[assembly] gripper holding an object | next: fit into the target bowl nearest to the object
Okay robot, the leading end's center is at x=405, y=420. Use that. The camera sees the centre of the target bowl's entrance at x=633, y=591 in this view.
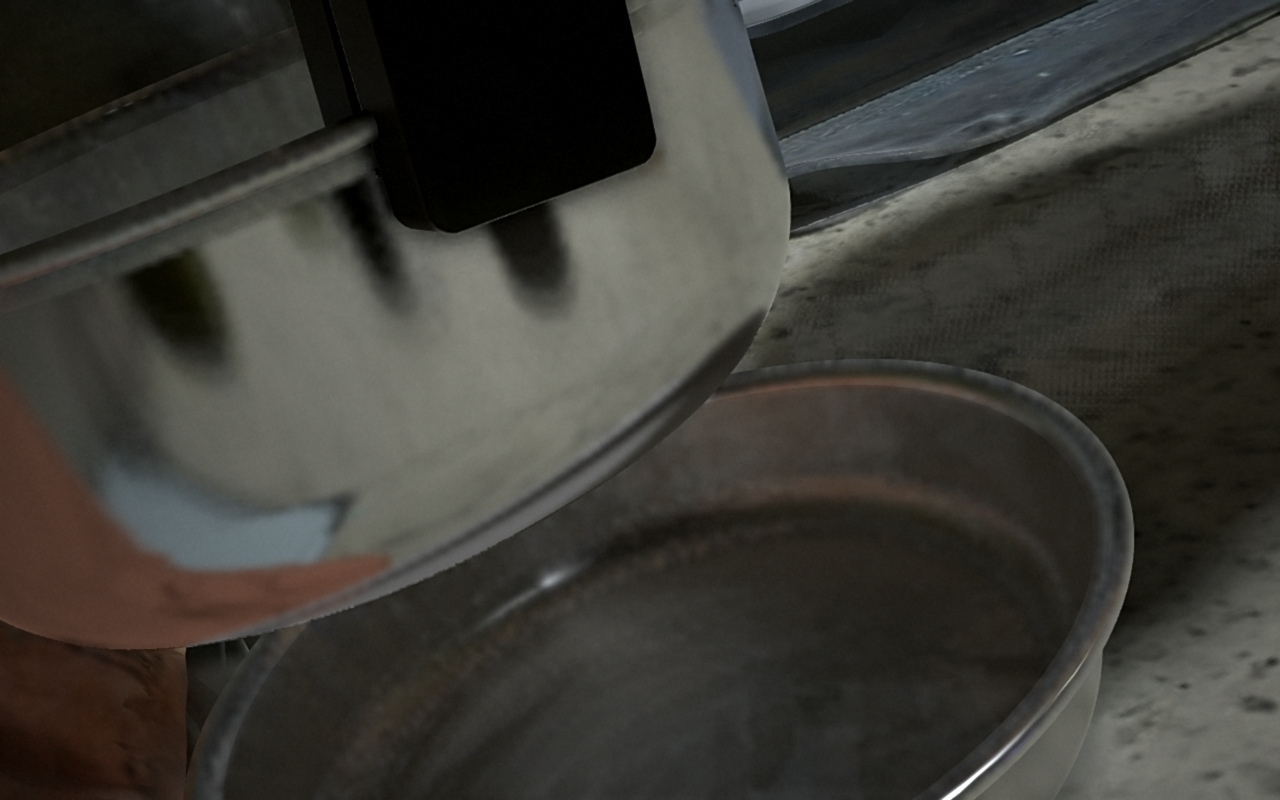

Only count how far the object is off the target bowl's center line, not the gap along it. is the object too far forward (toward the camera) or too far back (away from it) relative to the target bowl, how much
too far forward, 12.4 mm
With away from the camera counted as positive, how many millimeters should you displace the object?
12.4 mm
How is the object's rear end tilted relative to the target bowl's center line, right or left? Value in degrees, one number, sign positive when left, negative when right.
0
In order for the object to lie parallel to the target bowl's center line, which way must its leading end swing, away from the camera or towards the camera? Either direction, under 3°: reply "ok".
ok
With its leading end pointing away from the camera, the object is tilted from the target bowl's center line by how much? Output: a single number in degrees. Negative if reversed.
-1
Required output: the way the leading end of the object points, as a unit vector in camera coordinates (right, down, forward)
[0.34, 0.86, 0.37]
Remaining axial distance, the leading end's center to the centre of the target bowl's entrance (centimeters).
4.08 cm
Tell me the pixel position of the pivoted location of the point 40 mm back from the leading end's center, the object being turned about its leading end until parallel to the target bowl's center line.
x=259, y=105
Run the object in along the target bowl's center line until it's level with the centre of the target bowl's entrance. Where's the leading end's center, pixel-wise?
x=530, y=689
